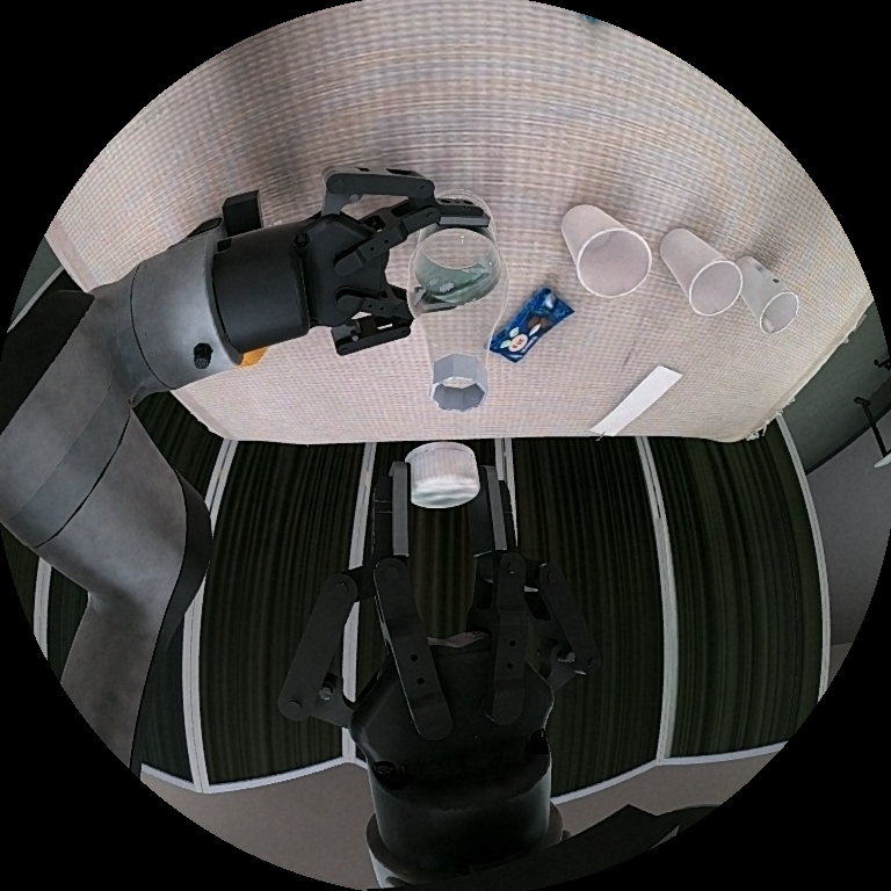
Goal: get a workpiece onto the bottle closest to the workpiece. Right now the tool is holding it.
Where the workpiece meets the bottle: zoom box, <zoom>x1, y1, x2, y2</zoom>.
<zoom>350, 380, 520, 550</zoom>
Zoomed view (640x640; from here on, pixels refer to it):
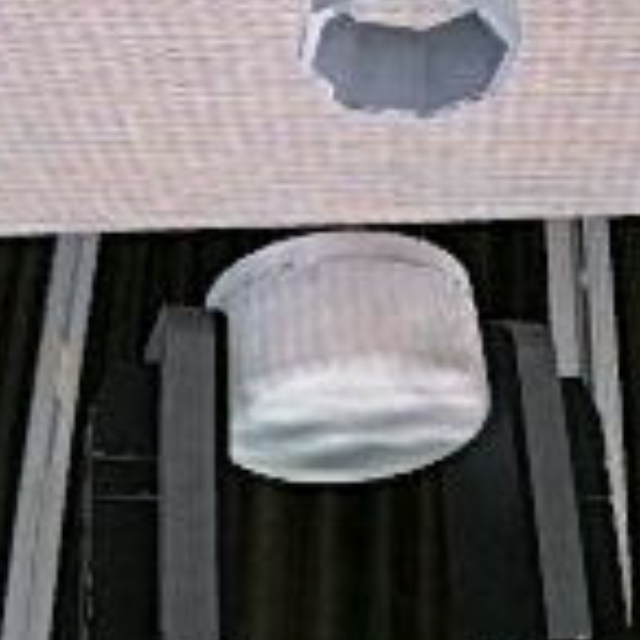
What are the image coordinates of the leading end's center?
(338, 303)
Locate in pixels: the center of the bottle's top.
(408, 56)
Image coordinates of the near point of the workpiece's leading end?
(334, 230)
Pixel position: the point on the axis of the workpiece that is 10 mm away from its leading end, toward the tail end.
(345, 379)
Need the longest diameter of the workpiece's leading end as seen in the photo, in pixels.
265
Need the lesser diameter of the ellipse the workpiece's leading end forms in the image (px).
134
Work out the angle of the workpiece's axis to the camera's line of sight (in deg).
59.8
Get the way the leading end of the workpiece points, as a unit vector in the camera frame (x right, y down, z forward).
[-0.10, -0.83, 0.54]
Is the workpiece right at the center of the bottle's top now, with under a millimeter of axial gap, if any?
no
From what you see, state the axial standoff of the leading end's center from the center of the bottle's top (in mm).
23.6
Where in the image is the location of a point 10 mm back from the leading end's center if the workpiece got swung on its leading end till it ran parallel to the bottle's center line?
(335, 382)
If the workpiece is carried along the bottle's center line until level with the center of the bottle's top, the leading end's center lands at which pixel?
(344, 137)
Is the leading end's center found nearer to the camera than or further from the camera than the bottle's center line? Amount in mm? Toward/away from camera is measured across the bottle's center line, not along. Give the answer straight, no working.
17.3 mm further
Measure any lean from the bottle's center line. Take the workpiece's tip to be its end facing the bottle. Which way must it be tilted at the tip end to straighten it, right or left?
right
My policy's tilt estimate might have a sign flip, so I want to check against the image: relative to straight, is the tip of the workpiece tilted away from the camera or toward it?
The tip is tilted away from the camera.
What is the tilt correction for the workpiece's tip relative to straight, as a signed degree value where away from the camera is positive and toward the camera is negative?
-4.6°
